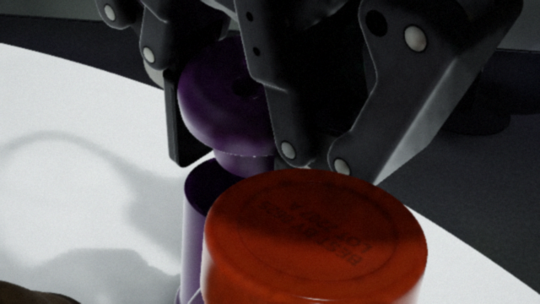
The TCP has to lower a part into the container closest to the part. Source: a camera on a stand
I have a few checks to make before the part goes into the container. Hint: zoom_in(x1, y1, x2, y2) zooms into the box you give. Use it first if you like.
zoom_in(90, 24, 370, 304)
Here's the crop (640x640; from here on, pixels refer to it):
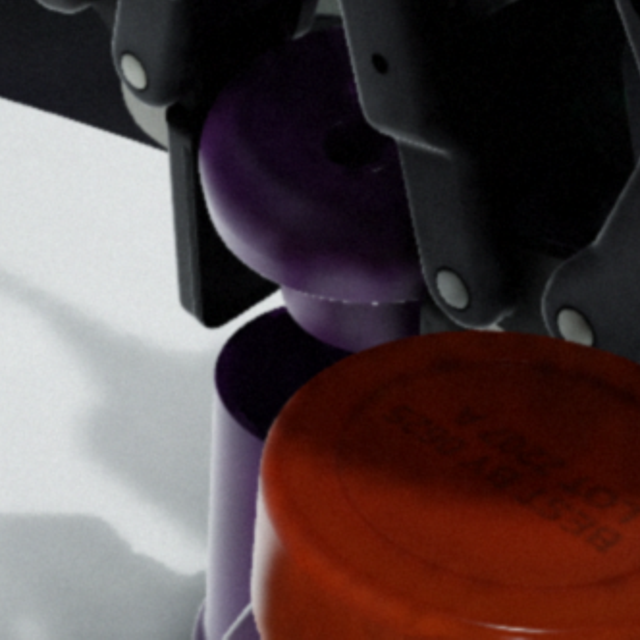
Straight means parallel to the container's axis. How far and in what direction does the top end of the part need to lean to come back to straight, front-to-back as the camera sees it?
13° away from the camera
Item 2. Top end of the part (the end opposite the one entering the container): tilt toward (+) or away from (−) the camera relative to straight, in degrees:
13°
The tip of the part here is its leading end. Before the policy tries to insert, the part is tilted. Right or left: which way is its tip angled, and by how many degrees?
Right, 6 degrees
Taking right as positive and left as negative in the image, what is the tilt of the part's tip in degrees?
6°
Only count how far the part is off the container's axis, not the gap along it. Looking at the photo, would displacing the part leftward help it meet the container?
Yes
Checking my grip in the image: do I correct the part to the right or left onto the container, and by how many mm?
Left, 1.5 mm
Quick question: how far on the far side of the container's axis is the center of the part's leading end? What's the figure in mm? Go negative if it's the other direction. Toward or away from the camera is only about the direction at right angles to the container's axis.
1.1
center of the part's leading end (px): (386, 277)
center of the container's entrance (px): (366, 376)
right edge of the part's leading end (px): (492, 278)
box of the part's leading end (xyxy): [281, 205, 492, 354]
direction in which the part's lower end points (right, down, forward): [0.03, 0.70, 0.71]
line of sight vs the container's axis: 55°
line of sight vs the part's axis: 45°
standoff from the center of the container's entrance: 16.1 mm
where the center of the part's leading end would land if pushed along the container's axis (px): (377, 373)
